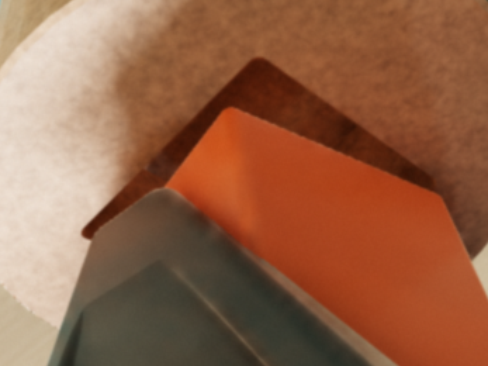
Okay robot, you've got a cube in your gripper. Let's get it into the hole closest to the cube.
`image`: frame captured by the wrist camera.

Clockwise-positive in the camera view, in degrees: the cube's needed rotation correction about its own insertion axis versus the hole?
9°

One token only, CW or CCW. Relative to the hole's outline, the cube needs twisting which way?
CW

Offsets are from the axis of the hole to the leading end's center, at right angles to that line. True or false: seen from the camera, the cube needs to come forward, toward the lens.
True

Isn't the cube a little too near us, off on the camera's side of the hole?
No

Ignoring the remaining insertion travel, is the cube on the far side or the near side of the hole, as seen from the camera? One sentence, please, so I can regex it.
It is on the far side.

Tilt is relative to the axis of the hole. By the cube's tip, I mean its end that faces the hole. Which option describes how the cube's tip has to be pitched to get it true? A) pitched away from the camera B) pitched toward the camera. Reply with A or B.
A

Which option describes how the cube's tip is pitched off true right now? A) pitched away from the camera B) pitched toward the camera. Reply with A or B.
B
